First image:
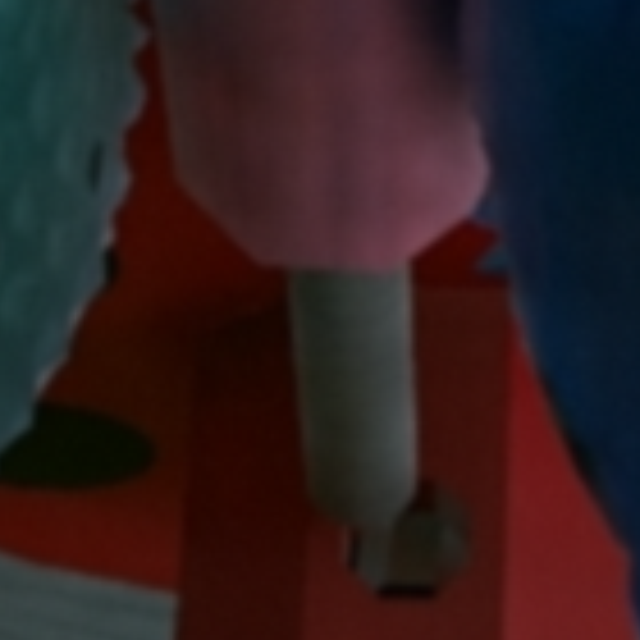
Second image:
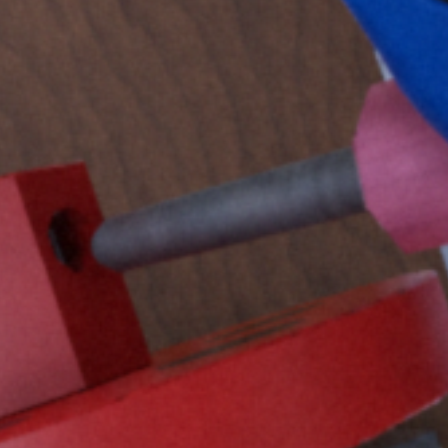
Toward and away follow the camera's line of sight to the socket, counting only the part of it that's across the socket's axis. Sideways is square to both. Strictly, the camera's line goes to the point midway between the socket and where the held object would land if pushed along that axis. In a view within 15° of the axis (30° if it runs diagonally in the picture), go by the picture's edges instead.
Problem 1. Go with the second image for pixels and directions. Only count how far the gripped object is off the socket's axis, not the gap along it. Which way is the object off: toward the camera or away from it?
Away from the camera, 1.9 mm.
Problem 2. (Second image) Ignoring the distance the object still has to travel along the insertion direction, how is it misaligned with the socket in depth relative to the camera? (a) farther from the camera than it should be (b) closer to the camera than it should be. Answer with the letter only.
a
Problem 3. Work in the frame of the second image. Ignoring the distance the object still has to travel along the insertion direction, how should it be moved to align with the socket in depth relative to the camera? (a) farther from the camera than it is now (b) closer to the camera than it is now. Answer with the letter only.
b
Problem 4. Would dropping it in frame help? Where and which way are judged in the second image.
No
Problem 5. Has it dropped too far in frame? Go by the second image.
Yes
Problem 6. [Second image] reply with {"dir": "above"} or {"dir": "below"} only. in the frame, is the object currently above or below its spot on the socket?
{"dir": "below"}
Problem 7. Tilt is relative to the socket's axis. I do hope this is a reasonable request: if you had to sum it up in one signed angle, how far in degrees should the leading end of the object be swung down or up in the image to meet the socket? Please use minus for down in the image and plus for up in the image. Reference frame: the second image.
-5.8°
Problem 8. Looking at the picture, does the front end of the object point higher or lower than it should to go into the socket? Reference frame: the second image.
higher
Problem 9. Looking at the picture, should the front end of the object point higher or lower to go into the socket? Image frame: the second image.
lower
